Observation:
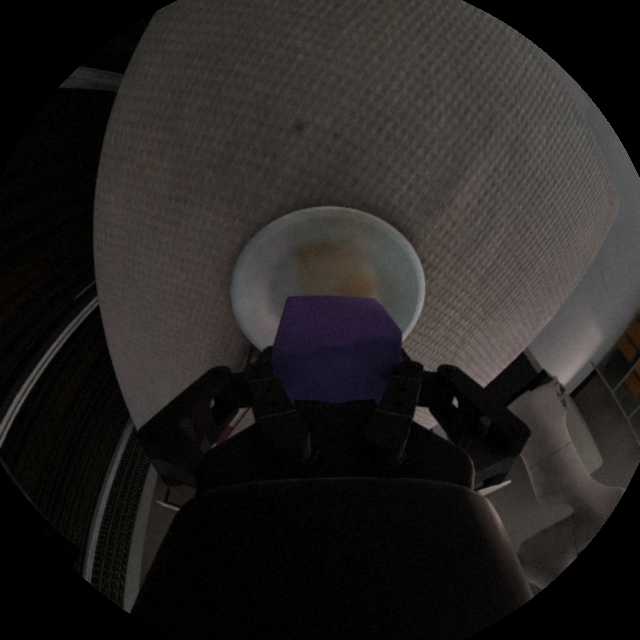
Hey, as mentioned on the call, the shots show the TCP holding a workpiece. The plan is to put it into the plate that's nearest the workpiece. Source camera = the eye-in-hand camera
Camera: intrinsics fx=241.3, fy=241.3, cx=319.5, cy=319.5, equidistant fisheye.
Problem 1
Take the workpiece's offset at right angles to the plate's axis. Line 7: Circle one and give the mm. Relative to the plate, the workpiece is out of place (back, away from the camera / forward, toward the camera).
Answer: Back, away from the camera, 4.9 mm
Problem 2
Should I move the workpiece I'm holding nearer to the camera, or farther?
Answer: I should move it nearer.
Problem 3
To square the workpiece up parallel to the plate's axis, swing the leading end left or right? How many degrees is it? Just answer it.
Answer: left, 1 degree
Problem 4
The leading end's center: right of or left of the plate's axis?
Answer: right
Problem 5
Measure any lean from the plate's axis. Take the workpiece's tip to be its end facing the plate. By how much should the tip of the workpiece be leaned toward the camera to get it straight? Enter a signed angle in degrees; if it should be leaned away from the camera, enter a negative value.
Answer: 6°
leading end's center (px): (329, 335)
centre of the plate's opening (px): (326, 308)
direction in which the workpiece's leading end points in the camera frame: [0.01, -0.52, 0.85]
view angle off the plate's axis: 35 degrees
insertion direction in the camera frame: [-0.01, -0.61, 0.79]
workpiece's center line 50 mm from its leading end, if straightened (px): (332, 386)
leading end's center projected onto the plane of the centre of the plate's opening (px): (328, 313)
